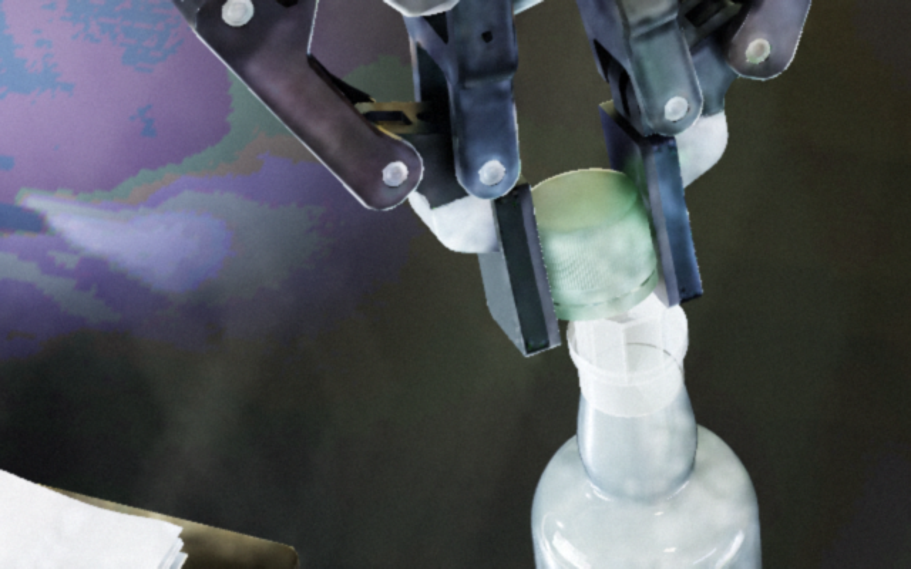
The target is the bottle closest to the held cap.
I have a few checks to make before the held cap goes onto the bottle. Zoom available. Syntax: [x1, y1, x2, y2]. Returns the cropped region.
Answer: [440, 90, 750, 400]
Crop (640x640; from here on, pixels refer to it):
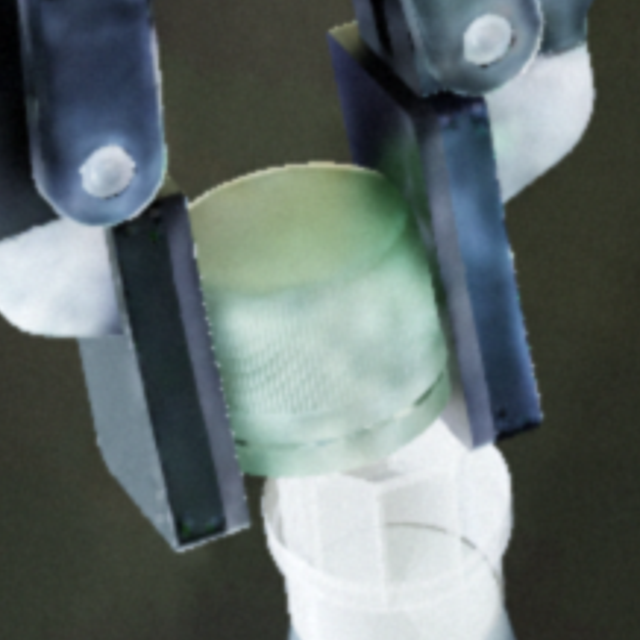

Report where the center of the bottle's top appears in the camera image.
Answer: (379, 417)

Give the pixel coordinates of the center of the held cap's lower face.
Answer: (322, 406)

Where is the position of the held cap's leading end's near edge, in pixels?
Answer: (325, 476)

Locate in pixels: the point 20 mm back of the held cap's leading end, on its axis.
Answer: (284, 228)

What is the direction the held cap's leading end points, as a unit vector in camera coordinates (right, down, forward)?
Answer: [0.20, 0.83, 0.51]

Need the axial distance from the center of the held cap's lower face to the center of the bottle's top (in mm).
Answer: 5.6 mm

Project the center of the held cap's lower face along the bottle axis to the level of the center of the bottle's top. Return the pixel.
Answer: (326, 447)

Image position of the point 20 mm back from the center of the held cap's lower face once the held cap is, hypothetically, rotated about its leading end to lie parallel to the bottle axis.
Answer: (307, 255)

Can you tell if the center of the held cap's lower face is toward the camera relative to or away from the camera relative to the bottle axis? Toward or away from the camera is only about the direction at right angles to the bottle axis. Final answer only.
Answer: Toward

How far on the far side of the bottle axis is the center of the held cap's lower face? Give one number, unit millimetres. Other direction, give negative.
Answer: -3.4

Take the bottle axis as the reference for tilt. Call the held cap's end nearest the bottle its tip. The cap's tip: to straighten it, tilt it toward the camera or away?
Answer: Away, by 13°.

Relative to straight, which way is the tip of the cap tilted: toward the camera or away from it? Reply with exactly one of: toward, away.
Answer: toward

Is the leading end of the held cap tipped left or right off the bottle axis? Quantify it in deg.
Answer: Right, 5°

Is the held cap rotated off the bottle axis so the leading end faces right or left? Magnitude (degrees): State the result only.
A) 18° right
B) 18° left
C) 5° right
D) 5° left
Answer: C

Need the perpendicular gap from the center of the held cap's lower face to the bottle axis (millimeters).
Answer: 6.3 mm
